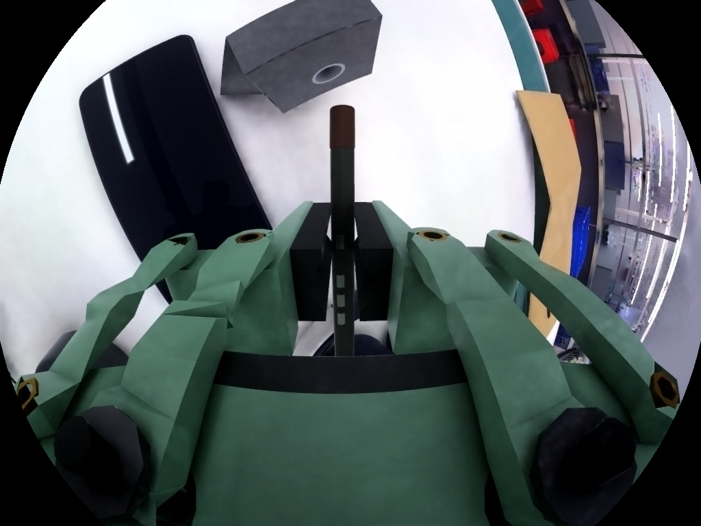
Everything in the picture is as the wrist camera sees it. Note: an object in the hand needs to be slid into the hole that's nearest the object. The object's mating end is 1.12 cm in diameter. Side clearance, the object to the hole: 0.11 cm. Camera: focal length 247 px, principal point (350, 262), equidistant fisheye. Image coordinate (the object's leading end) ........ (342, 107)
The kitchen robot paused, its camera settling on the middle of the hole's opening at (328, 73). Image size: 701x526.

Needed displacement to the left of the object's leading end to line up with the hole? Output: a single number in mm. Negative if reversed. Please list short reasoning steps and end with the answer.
Leading end at (342, 107), hole at (328, 73)
Gap along the axis ≈ 19.0 mm
Pushed straight in, it lands at (324, 75)
Its miss has a component of 4.7 px to the left
Scale that way ≈ 2.2 px/mm
Offset = 4.7 / 2.2 = 2.1 mm
Answer: -2.1
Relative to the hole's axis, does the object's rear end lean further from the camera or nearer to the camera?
Nearer
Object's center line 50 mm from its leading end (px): (342, 217)
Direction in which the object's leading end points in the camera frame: [0.00, -0.96, -0.28]
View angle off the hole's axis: 64 degrees
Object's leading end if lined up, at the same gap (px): (346, 105)
